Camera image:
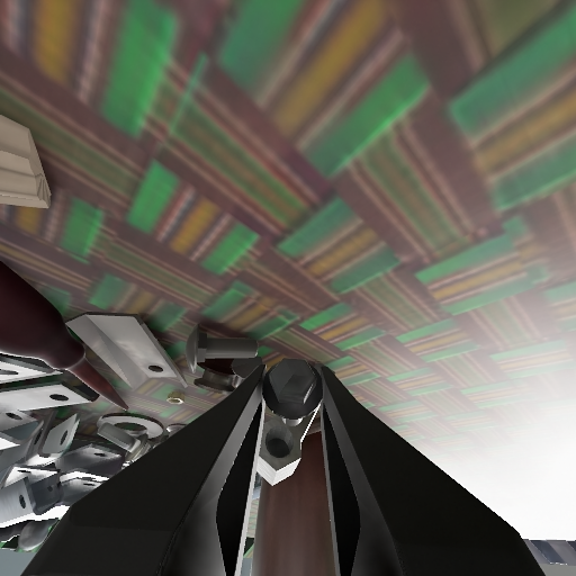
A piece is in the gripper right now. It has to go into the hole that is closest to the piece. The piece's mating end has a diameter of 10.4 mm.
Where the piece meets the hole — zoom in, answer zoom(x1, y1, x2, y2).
zoom(200, 350, 340, 490)
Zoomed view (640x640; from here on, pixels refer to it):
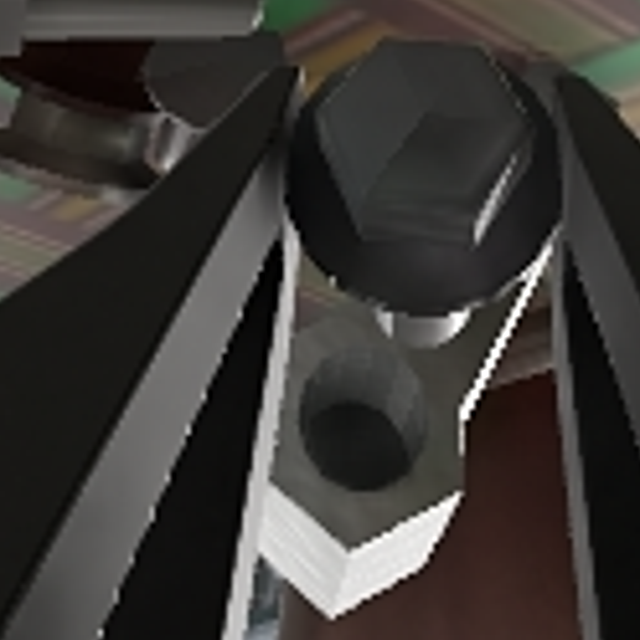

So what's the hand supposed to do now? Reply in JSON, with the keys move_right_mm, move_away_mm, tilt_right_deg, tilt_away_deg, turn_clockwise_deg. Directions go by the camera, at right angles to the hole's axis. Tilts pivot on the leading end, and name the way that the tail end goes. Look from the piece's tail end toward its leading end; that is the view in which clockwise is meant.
{"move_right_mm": -2.6, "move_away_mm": -7.7, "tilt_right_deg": 6, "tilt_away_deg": -2, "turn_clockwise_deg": 0}

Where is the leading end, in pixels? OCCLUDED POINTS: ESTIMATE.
(421, 299)

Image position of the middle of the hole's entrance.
(363, 415)

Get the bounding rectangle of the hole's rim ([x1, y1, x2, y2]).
[298, 344, 428, 491]

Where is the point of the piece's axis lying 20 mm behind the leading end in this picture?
(423, 206)

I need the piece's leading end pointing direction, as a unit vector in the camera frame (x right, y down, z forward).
[0.00, 0.76, 0.64]

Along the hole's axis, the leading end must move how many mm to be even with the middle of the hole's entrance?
Hard to tell from nearly end-on: about 10 to 25 mm. A side view would help.

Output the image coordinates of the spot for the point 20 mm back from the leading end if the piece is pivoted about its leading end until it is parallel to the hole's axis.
(444, 220)

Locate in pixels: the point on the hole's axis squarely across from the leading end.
(375, 368)

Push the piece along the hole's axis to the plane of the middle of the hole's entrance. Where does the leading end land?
(406, 350)
